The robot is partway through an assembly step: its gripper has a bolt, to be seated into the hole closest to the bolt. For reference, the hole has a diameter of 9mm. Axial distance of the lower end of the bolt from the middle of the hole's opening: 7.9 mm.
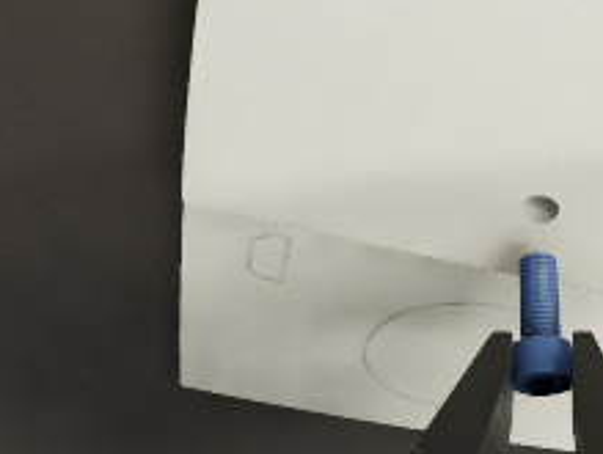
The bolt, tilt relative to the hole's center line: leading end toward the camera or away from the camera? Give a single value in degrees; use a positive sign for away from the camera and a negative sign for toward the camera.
-7
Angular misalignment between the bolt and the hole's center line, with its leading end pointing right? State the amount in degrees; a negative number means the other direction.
1
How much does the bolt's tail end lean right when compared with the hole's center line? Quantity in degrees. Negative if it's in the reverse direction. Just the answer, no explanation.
-1
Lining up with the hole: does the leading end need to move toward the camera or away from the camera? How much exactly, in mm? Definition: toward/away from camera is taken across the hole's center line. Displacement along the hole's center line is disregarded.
Toward, 8 mm
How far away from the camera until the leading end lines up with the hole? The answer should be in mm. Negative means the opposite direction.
-8
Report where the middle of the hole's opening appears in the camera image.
[537, 210]
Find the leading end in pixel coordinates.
[538, 262]
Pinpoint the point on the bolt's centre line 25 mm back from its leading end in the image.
[542, 369]
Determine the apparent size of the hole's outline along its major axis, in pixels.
42 px
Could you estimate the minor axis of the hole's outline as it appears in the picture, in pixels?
29 px
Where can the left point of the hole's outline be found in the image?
[515, 212]
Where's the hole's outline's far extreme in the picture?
[537, 225]
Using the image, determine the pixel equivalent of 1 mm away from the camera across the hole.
3.2
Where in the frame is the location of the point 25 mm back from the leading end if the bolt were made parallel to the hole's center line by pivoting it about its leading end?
[543, 362]
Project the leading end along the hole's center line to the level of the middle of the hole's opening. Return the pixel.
[536, 234]
